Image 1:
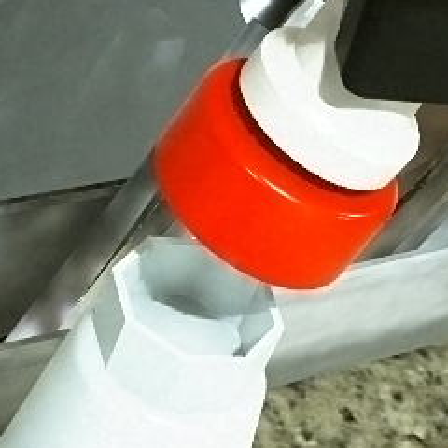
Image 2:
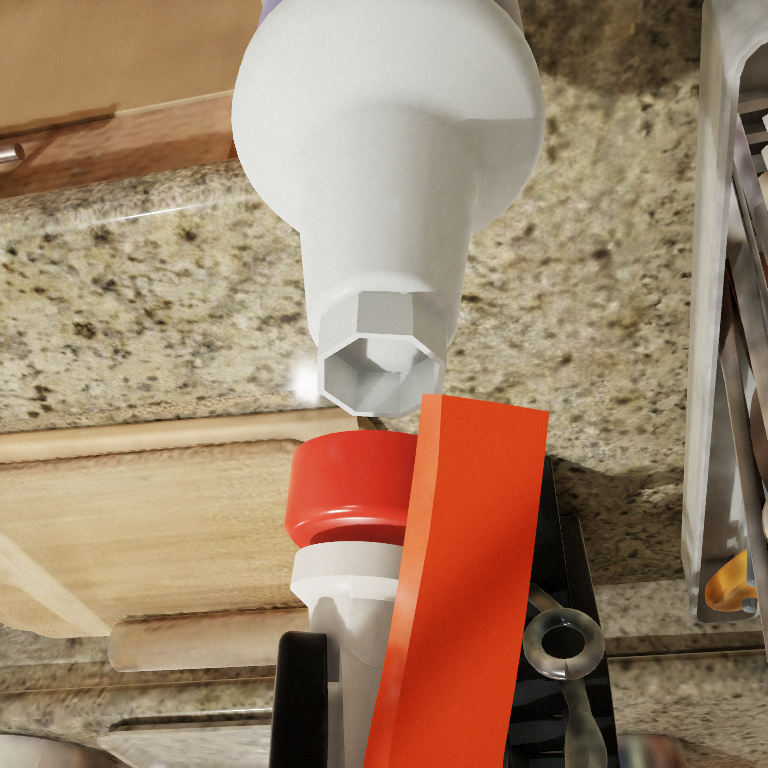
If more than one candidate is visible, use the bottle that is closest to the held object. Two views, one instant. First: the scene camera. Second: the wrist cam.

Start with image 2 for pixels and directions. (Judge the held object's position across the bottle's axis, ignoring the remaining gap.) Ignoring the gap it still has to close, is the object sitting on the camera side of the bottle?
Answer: No
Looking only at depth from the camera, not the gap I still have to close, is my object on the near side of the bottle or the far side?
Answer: It's on the far side.
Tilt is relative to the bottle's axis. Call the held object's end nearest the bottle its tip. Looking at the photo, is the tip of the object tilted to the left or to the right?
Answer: To the right.
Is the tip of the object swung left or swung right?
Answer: It's swung right.
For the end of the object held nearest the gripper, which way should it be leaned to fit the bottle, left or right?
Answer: right
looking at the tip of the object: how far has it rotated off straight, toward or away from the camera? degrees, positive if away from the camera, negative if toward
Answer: -12°
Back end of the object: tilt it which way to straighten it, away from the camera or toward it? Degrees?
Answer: Toward the camera, 12°
